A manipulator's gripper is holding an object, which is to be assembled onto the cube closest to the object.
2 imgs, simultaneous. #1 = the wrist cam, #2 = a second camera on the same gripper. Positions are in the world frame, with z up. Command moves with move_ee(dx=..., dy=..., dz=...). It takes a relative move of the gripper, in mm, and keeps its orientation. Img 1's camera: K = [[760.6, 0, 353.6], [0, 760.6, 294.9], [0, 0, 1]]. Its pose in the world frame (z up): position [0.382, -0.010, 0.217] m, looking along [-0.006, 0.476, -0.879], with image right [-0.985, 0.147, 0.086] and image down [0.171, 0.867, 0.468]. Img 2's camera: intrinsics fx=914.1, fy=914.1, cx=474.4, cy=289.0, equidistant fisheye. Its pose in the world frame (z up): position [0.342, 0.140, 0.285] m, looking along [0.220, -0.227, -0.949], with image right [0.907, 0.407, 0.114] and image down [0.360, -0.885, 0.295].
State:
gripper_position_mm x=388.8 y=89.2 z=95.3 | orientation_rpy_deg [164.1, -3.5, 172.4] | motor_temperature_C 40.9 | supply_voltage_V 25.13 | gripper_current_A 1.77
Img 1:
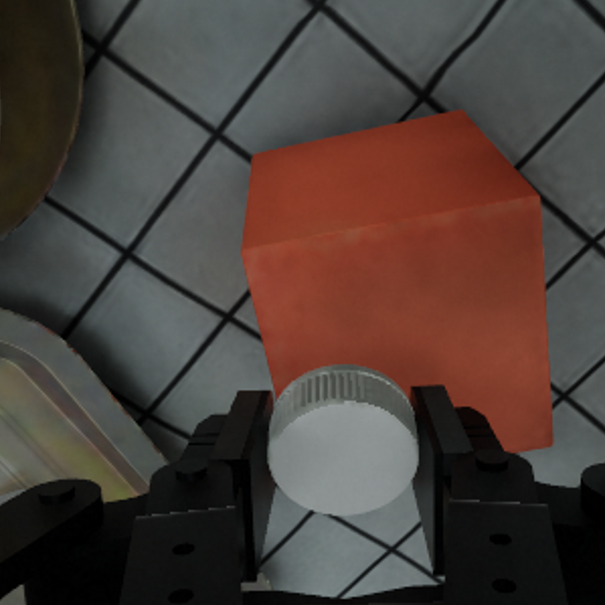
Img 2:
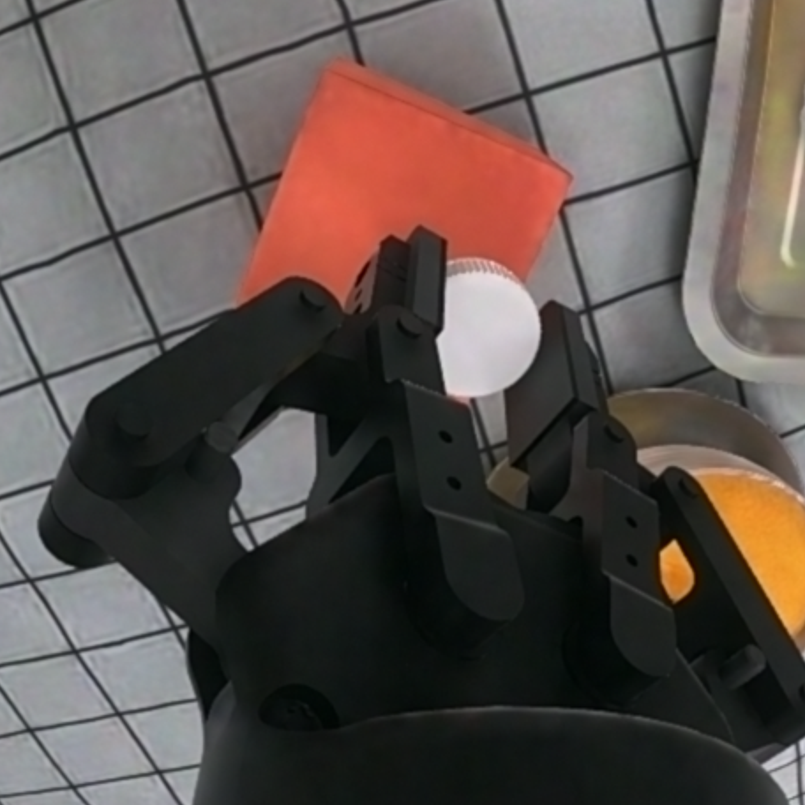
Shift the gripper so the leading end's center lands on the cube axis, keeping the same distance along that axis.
move_ee(dx=-17.7, dy=2.6, dz=0.0)
